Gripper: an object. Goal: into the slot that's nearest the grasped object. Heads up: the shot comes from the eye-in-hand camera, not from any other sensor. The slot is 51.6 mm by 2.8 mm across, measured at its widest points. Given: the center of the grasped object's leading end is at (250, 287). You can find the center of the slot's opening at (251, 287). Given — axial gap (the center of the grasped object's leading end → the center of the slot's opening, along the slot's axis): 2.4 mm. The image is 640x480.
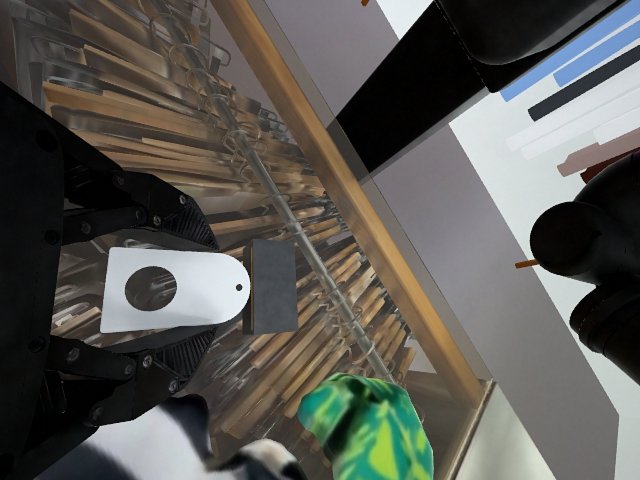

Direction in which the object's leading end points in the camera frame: [0.82, 0.09, 0.56]
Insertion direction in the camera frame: [0.86, 0.08, 0.50]
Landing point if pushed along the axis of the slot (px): (253, 287)
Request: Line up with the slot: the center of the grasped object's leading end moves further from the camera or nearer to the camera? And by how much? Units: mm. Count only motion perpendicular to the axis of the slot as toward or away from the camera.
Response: Hard to tell from this view: somewhere between 0.0 mm and 12.0 mm further. I'd look again from closer, or from another side.
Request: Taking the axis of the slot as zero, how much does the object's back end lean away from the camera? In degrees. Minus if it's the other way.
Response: -4
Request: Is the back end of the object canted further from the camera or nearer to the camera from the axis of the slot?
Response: Nearer
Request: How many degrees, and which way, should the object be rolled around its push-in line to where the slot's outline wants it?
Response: 7° counterclockwise.
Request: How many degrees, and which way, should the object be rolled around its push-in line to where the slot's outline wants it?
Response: 7° counterclockwise.
